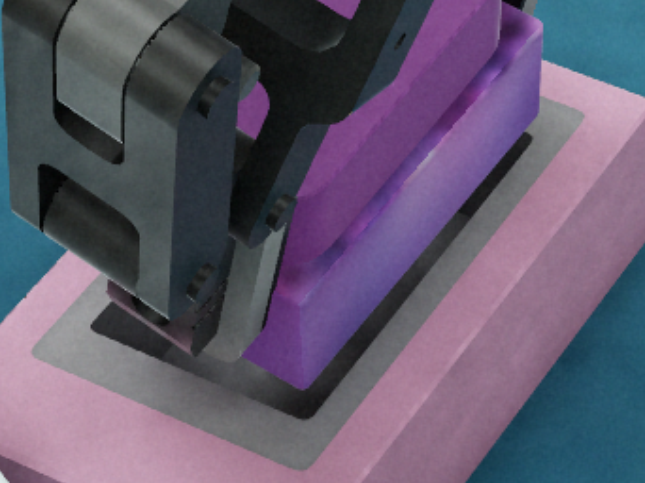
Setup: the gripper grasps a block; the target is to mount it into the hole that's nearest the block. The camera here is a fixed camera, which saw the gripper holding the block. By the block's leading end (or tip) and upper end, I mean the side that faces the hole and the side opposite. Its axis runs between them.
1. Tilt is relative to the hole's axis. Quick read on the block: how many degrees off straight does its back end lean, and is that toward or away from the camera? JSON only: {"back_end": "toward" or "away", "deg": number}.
{"back_end": "toward", "deg": 8}
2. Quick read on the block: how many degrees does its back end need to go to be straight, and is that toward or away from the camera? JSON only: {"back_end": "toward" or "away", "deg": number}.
{"back_end": "away", "deg": 8}
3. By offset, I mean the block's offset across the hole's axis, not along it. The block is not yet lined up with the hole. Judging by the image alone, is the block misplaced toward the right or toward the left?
Toward the right
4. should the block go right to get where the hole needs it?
no
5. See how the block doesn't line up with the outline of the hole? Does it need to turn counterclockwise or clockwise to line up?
counterclockwise
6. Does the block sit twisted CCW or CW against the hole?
It sits twisted 4° CW.
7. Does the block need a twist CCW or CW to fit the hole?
It needs a 4° twist CCW.
